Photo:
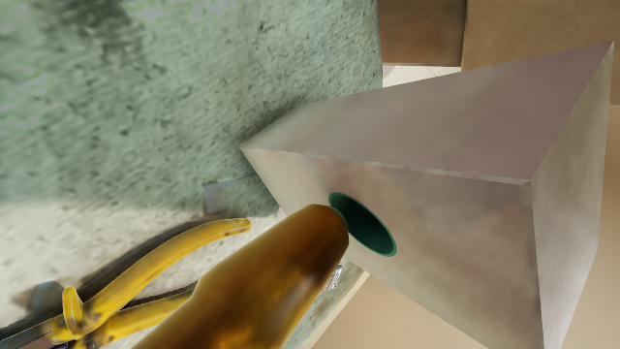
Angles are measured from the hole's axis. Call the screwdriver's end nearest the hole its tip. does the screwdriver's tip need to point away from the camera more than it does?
no
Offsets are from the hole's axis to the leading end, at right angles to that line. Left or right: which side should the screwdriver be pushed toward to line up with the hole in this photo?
right
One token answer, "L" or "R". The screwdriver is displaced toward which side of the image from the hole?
L
